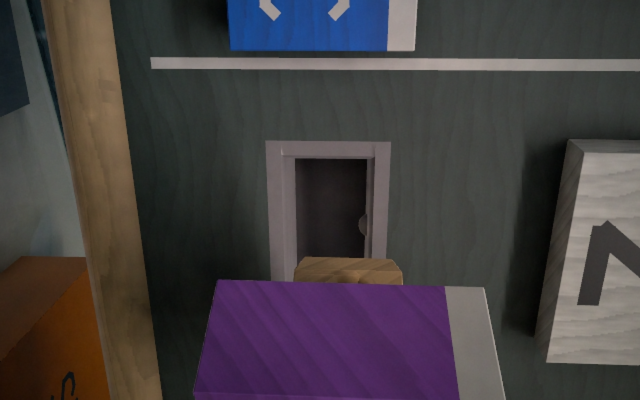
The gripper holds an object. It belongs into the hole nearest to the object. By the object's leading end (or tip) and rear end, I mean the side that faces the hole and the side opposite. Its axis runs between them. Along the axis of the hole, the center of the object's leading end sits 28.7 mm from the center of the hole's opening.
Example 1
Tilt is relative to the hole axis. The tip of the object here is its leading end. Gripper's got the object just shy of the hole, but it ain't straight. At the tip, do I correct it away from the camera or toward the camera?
Away
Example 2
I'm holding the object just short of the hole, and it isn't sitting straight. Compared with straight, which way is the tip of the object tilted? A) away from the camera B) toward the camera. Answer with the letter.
B
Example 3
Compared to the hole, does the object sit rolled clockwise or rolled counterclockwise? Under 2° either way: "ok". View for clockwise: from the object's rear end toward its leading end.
ok
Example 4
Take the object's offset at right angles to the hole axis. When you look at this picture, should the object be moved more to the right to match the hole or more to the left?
left
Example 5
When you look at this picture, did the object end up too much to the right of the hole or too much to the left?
right
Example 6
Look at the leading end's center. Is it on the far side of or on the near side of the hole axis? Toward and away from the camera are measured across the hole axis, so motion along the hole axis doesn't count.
far side
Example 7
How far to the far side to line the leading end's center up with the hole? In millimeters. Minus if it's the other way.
-2.4
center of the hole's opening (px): x=327, y=241
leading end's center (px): x=346, y=319
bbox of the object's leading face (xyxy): [301, 253, 395, 371]
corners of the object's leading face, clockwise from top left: x=301, y=253, x=395, y=256, x=381, y=371, x=307, y=369
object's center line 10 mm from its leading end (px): x=345, y=365
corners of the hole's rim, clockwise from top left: x=283, y=157, x=373, y=158, x=367, y=316, x=287, y=314
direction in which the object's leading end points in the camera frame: [0.05, -0.69, 0.72]
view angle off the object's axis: 55°
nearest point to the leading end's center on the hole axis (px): x=322, y=307
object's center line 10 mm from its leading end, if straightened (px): x=345, y=351
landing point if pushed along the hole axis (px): x=347, y=251
